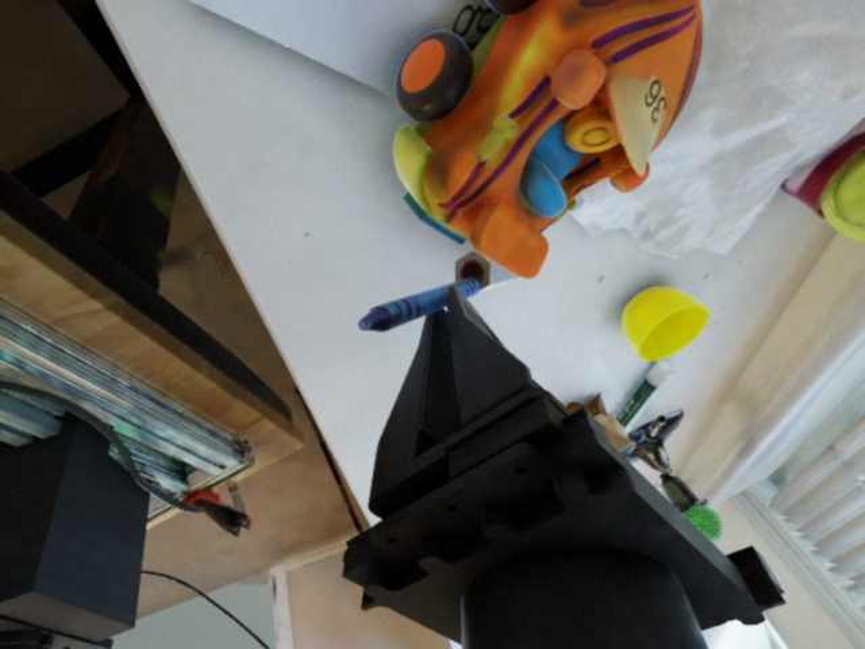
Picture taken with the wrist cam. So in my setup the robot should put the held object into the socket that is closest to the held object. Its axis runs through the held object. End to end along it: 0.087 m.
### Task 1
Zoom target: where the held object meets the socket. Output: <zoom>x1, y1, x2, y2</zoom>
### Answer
<zoom>400, 210, 540, 350</zoom>
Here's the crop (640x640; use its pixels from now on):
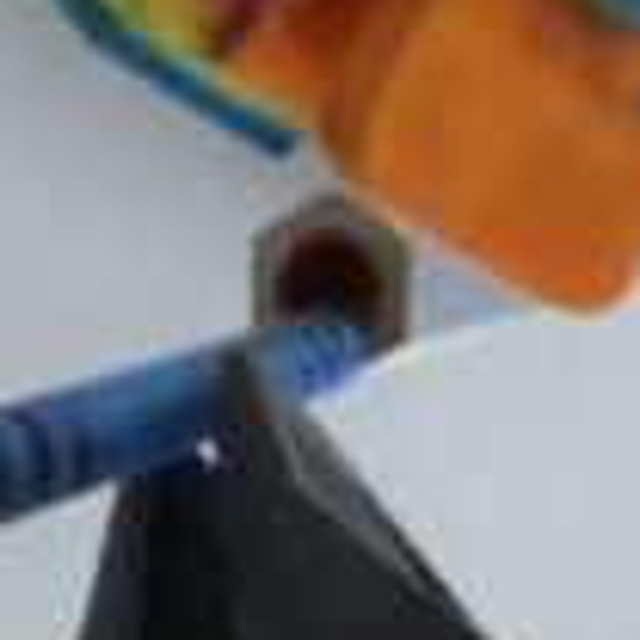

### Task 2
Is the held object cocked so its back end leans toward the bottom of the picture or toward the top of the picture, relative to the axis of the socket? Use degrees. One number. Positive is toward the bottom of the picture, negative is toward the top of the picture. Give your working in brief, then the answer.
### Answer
Leading end at (323, 352)
50 mm back along its center line: (94, 432)
If it were straight, that would be at (80, 418)
The difference has a component of 17.3 px toward the bottom of the picture
At about 12.26 px/mm, that's 17.3 / 12.26 = 1.4 mm
Its back end leans asin(1.4 / 50) = 2° that way, so its leading end points toward the top of the picture
So: 2

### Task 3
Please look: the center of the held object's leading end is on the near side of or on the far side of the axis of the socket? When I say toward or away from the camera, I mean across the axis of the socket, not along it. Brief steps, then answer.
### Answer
Leading end at (323, 352), socket at (328, 289)
Gap along the axis ≈ 2.1 mm
Pushed straight in, it lands at (331, 350)
Its miss has a component of 10.2 px to the far side
Scale that way ≈ 8.89 px/mm
Offset = 10.2 / 8.89 = 1.1 mm
So: far side
